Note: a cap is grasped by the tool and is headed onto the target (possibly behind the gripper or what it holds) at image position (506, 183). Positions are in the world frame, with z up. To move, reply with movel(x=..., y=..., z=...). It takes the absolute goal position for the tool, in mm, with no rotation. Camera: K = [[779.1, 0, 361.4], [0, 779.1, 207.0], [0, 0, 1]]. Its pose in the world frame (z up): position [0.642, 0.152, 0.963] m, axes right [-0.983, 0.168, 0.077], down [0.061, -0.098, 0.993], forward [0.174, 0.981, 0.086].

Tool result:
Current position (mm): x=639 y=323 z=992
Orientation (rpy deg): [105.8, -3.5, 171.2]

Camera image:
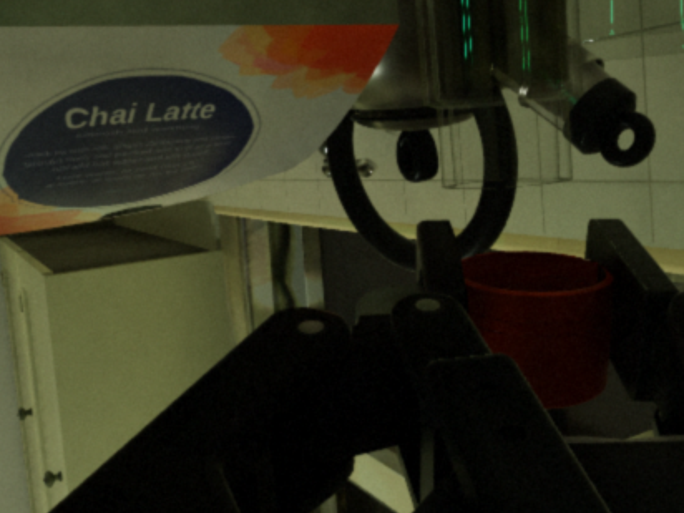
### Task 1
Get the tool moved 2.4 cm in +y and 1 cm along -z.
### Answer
movel(x=639, y=347, z=982)
